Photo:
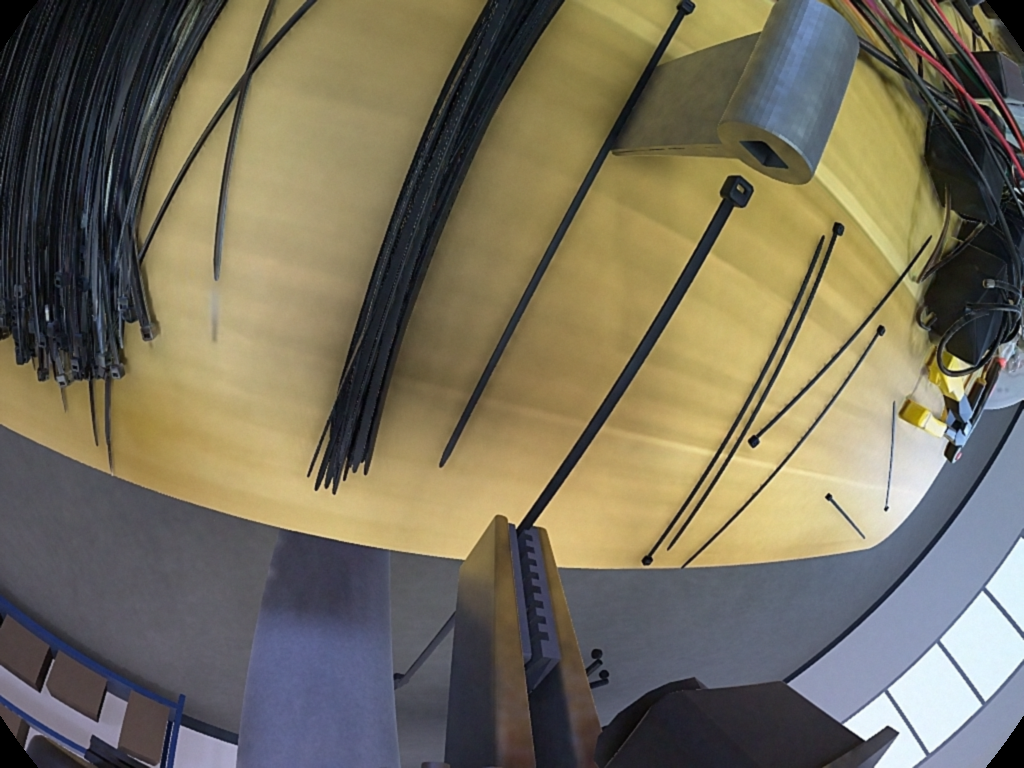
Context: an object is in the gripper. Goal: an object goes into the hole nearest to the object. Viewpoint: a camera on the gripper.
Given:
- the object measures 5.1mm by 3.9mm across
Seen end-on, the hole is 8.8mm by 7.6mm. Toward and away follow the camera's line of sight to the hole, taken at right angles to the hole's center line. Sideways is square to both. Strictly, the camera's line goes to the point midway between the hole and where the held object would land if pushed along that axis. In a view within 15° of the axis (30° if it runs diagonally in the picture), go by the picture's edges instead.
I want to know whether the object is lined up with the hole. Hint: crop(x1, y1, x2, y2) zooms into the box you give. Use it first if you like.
crop(630, 110, 830, 310)
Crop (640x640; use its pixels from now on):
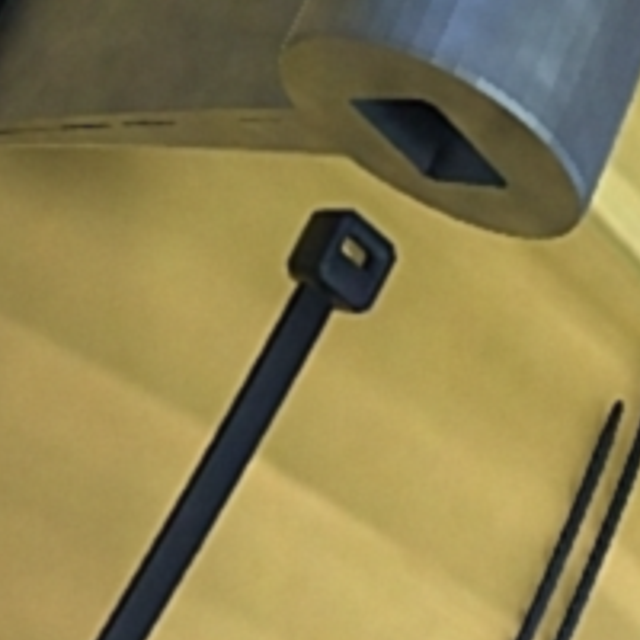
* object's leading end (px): (359, 226)
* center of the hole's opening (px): (429, 142)
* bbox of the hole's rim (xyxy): [344, 97, 513, 189]
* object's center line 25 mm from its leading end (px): (176, 558)
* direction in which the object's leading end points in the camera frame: [0.46, -0.82, -0.34]
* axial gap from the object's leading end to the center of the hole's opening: 6.1 mm
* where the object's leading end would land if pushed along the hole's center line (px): (395, 150)
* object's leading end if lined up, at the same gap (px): (392, 221)

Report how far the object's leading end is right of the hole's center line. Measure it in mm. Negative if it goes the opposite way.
-1.7

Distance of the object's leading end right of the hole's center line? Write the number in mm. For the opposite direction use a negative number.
-1.7

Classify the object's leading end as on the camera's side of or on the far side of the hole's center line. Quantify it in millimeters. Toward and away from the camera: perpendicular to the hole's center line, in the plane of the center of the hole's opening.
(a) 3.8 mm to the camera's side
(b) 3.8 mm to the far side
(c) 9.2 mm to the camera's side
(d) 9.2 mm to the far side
b

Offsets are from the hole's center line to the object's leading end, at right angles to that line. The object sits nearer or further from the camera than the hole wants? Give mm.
Further, 3.8 mm.

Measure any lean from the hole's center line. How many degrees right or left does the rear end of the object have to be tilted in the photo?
2° right.

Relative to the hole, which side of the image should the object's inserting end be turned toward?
Left

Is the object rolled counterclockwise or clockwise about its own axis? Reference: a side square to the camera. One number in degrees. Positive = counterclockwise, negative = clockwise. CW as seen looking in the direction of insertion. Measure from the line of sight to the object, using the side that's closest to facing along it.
-31

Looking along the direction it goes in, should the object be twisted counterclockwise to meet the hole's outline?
No.
